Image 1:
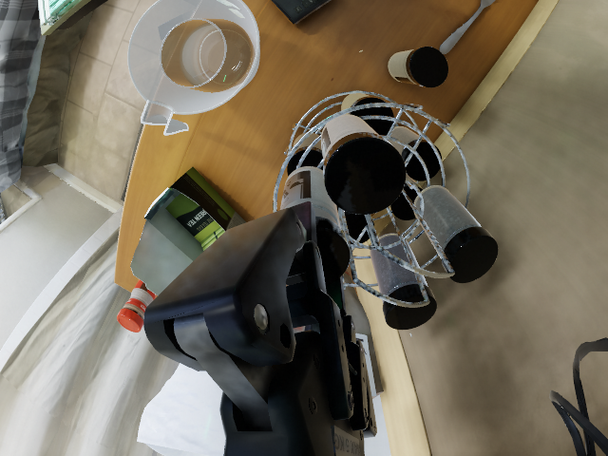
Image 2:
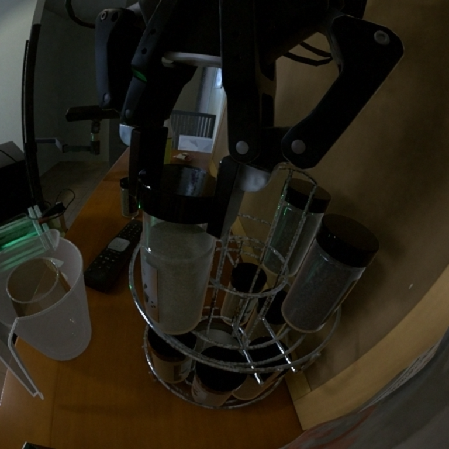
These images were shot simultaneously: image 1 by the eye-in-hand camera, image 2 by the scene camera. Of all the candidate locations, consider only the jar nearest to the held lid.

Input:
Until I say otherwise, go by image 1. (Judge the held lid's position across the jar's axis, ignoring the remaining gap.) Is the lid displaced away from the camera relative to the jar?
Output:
No

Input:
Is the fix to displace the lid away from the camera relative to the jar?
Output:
Yes

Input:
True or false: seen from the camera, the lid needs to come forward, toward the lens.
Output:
False

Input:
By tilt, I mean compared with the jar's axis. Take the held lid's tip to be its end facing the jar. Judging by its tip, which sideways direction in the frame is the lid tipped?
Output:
Left

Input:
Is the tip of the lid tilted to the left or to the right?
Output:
The tip is tilted to the left.
